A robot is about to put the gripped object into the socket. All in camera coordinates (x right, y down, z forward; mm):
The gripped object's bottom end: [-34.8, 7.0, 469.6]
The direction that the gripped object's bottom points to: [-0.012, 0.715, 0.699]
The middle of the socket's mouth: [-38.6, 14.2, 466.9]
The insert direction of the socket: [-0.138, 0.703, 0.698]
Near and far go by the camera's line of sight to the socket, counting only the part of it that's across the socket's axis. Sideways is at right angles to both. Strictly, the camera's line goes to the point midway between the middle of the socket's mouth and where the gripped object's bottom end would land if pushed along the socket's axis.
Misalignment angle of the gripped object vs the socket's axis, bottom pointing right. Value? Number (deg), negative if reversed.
7
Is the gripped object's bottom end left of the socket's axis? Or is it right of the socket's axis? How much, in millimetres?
Right, 3.1 mm
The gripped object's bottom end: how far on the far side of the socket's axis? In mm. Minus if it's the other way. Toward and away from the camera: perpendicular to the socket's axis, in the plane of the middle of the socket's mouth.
7.1
